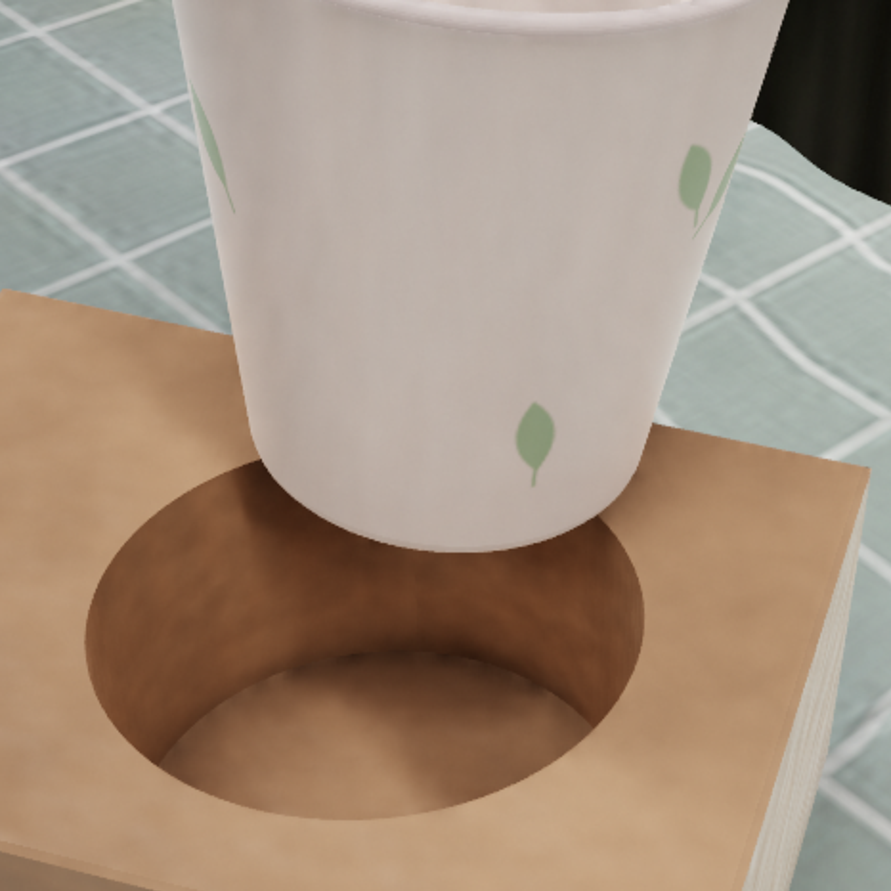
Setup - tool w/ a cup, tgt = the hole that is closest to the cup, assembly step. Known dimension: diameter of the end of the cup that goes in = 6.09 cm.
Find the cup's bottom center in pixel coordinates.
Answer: (448, 432)
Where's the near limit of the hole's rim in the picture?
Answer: (375, 819)
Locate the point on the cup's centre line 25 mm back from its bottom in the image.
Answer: (459, 274)
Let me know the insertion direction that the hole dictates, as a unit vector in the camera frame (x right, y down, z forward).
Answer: [-0.06, 0.75, 0.66]
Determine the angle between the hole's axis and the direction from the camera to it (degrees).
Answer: 47.0
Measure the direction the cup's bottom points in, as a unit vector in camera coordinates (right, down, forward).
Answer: [-0.14, 0.74, 0.65]
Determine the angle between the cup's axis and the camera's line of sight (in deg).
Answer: 51.7
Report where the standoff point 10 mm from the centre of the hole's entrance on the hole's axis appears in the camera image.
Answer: (366, 547)
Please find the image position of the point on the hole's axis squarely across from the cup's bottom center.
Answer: (369, 599)
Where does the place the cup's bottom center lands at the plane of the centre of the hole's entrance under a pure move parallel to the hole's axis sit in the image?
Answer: (449, 443)
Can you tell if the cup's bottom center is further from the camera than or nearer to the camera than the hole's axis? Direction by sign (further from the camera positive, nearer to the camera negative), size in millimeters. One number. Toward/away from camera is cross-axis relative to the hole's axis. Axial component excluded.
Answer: 31.9
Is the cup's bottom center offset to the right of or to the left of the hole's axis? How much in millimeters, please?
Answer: 10.9 mm right
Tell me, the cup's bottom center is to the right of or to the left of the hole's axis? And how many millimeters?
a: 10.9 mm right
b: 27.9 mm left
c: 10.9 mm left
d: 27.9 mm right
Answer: a
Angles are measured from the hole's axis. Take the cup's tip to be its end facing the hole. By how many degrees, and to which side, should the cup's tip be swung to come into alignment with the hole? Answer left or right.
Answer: 4.5 degrees, right
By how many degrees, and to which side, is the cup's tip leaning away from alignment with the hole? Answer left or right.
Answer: 4.5 degrees, left
